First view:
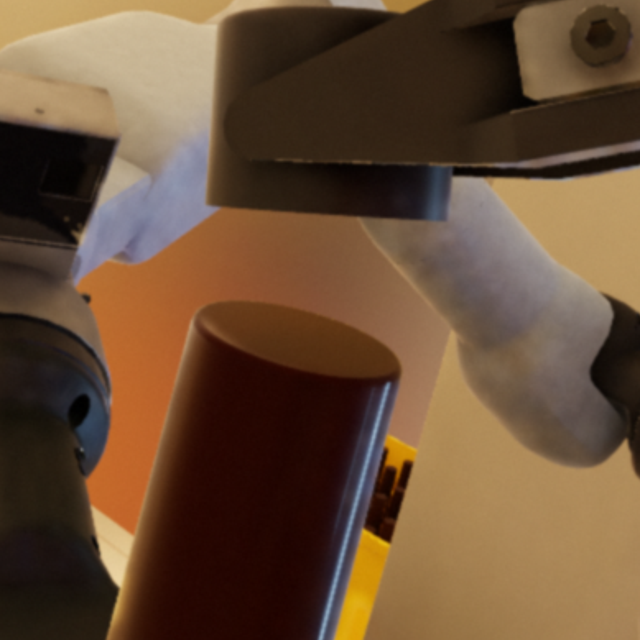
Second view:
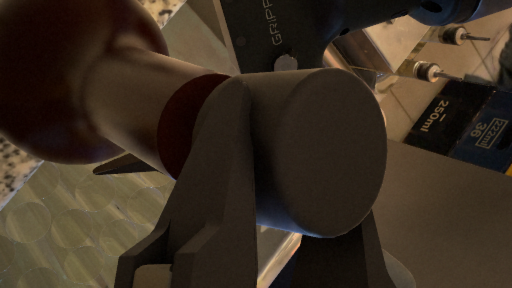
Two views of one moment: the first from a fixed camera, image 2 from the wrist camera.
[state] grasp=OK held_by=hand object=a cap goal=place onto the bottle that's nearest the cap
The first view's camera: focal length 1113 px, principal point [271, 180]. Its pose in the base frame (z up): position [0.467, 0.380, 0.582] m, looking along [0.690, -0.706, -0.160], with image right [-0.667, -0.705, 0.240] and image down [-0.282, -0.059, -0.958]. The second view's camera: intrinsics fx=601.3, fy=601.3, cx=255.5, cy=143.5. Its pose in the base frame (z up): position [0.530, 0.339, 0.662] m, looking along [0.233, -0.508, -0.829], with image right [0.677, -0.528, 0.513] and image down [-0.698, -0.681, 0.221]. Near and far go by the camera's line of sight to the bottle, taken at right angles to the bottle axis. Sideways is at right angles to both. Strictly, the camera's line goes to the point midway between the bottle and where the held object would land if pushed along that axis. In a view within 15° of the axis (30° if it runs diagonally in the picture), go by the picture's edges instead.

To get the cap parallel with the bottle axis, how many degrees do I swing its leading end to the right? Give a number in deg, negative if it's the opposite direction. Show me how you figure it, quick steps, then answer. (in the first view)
Leading end at [326, 212]
20 mm back along its center line: [336, 56]
If it were straight, that would be at [366, 59]
The difference has a component of 30.0 px to the left
At about 7.96 px/mm, that's 30.0 / 7.96 = 3.8 mm
Its tail end leans asin(3.8 / 20) = 11° that way, so its leading end points to the right
Answer: -11

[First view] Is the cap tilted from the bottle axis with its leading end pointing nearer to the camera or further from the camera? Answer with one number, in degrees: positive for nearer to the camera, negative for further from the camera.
9
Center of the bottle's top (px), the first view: [298, 336]
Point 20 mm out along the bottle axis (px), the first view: [337, 188]
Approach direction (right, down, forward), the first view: [-0.24, 0.96, 0.16]
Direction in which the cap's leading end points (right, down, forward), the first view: [-0.07, 1.00, -0.01]
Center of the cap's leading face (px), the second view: [251, 147]
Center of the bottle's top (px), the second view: [214, 133]
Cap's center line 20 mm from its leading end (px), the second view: [322, 152]
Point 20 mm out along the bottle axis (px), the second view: [259, 153]
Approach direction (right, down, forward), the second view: [-0.51, -0.22, 0.83]
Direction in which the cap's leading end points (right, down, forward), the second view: [-0.66, -0.04, 0.75]
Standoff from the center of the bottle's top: 16.6 mm
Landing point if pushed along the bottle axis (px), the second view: [215, 131]
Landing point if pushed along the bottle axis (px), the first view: [294, 334]

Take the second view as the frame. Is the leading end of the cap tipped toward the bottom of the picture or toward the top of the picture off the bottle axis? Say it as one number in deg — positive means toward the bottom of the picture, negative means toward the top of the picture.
13

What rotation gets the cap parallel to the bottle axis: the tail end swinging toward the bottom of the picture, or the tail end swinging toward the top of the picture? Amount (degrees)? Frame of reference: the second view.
Down, 13 degrees

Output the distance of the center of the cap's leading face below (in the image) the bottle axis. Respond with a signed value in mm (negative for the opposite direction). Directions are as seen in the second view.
-0.6

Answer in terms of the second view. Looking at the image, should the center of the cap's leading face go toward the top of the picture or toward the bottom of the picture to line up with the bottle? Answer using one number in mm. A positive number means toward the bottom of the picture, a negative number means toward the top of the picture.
0.6
